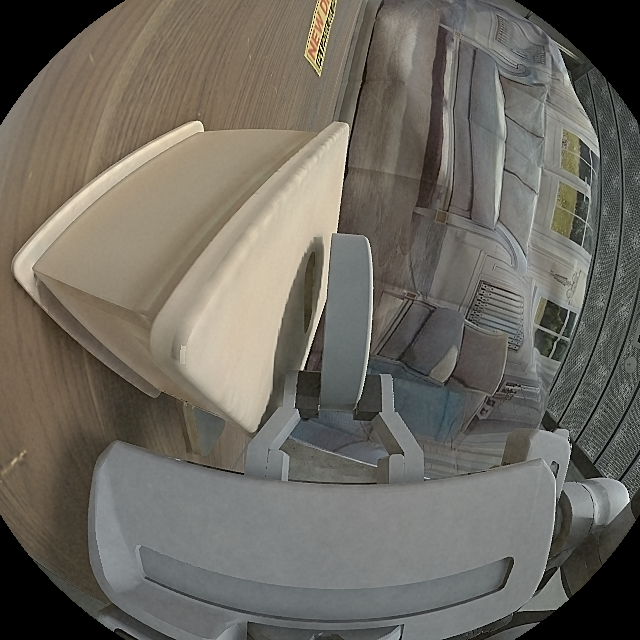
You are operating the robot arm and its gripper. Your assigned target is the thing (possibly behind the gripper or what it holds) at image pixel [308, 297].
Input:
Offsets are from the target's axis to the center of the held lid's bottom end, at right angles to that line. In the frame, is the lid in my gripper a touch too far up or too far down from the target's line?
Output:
down
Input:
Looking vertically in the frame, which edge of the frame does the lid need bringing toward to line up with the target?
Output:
The top edge
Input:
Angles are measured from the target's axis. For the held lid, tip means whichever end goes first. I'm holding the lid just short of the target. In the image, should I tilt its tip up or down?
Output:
Up
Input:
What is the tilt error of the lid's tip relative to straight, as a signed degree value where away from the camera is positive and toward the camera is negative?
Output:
-4°
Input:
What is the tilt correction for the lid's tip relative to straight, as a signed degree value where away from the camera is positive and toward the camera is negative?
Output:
+4°
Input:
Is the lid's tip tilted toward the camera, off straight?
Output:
Yes.
